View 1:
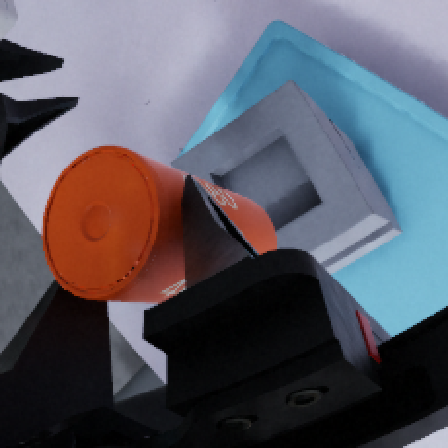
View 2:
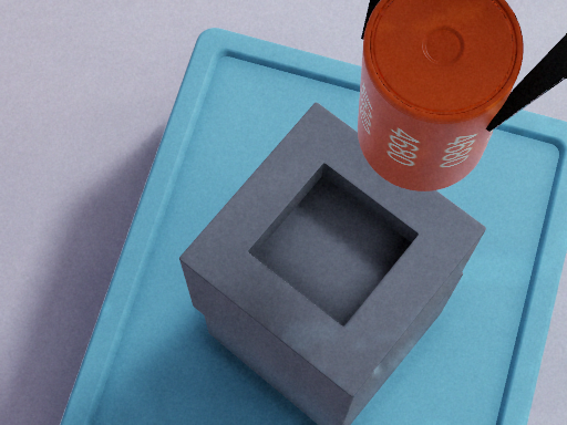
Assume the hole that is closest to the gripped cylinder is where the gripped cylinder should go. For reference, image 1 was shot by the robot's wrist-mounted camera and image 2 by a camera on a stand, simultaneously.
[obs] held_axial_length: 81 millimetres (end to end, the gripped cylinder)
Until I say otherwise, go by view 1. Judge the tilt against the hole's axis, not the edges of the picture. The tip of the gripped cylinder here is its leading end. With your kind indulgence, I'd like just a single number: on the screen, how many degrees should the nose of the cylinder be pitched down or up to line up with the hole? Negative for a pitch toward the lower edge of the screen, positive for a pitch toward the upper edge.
+3°
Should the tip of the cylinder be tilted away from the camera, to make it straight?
Yes
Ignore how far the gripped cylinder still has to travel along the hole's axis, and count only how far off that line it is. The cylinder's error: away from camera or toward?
Toward the camera.
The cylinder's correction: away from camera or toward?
Away from the camera.
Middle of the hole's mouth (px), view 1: [263, 187]
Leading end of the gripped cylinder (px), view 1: [225, 249]
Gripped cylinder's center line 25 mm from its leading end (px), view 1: [194, 243]
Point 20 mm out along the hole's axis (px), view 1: [250, 182]
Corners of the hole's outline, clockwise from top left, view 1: [208, 172], [279, 125], [323, 202], [245, 248]
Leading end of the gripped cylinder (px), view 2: [422, 129]
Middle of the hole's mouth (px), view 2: [333, 242]
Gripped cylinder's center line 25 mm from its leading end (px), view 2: [427, 106]
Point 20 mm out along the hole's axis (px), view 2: [335, 227]
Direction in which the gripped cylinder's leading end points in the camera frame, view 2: [0.04, 0.23, 0.97]
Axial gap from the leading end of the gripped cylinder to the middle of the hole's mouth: 68.5 mm
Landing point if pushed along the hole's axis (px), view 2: [402, 193]
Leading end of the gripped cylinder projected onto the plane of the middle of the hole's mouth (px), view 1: [277, 250]
